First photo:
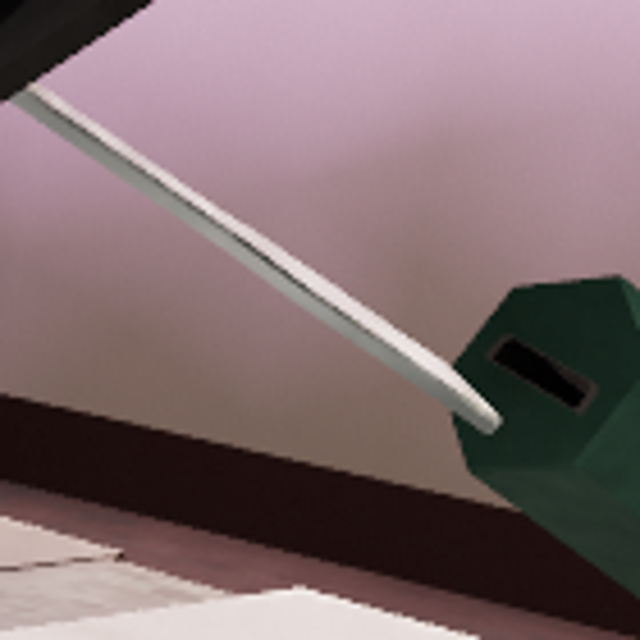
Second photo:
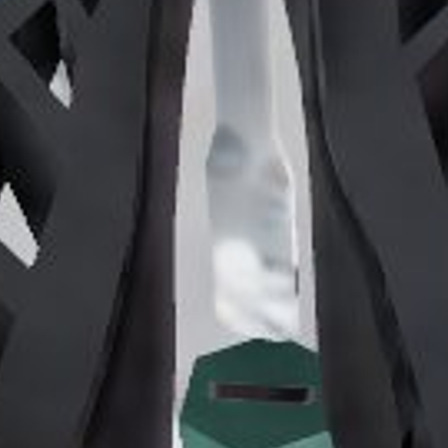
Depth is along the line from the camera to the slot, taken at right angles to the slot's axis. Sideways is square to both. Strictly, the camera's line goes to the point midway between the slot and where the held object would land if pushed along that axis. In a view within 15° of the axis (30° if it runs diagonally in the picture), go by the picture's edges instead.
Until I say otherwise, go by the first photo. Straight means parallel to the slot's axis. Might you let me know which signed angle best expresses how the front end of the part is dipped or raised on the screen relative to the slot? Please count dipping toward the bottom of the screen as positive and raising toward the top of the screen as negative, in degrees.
-2°

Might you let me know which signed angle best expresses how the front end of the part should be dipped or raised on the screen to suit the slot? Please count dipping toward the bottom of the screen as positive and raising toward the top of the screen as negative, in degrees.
+2°

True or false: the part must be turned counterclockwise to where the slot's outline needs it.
True

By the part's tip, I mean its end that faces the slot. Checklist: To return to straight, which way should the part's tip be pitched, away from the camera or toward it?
The tip should be pitched 3° away from the camera.

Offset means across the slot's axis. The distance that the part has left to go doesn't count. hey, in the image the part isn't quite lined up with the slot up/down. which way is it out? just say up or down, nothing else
down
